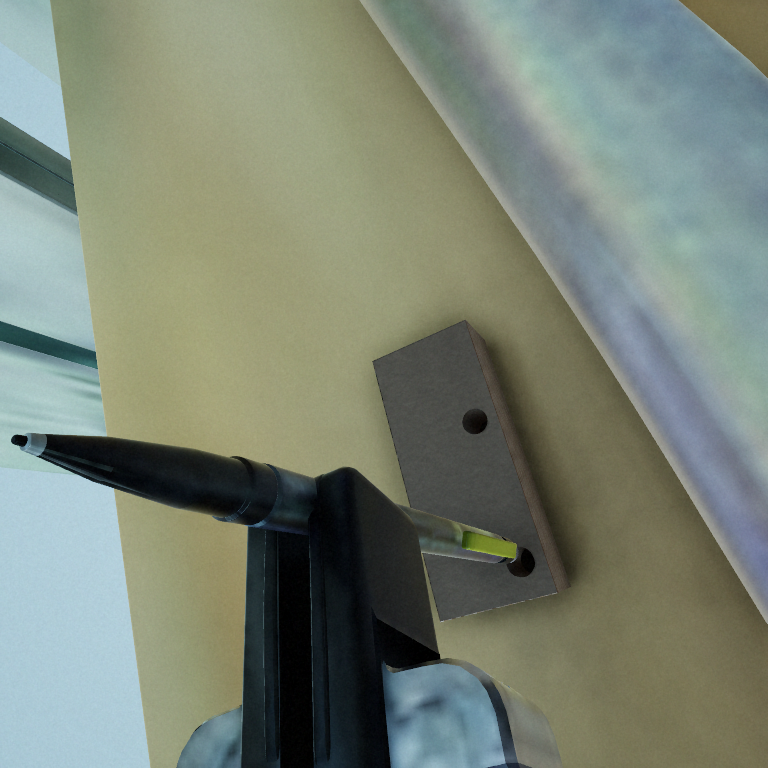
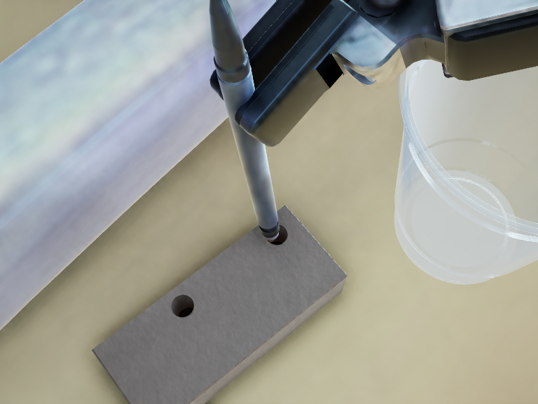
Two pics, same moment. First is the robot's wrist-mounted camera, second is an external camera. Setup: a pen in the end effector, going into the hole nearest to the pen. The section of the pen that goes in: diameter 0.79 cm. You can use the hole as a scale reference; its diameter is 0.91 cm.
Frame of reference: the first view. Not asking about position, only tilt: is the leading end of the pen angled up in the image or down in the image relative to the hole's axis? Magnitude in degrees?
Down, 5°

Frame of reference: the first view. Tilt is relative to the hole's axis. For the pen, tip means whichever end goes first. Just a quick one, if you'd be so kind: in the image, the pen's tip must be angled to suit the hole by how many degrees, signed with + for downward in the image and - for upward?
-5°

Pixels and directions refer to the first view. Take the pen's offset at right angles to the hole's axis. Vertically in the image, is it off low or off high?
High

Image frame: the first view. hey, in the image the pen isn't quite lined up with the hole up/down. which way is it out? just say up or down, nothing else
up

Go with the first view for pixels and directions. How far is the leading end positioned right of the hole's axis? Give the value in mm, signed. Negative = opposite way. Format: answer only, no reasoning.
-1.3

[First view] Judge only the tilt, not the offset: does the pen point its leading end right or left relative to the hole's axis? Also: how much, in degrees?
Right, 1°
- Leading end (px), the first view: [508, 551]
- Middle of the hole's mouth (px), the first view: [520, 561]
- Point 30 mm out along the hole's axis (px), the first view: [493, 566]
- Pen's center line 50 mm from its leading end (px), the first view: [449, 538]
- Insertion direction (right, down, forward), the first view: [0.44, 0.24, 0.86]
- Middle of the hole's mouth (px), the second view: [276, 234]
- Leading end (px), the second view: [270, 233]
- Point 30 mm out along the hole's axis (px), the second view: [277, 206]
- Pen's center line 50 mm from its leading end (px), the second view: [259, 185]
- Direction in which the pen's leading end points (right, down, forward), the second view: [0.07, 0.35, 0.93]
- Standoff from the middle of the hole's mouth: 8.5 mm
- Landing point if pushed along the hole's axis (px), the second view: [270, 240]
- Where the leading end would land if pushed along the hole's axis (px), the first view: [515, 551]

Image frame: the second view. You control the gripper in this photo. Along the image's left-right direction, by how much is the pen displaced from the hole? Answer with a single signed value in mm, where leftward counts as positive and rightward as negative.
+2.3 mm

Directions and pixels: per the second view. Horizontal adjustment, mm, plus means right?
2.3 mm
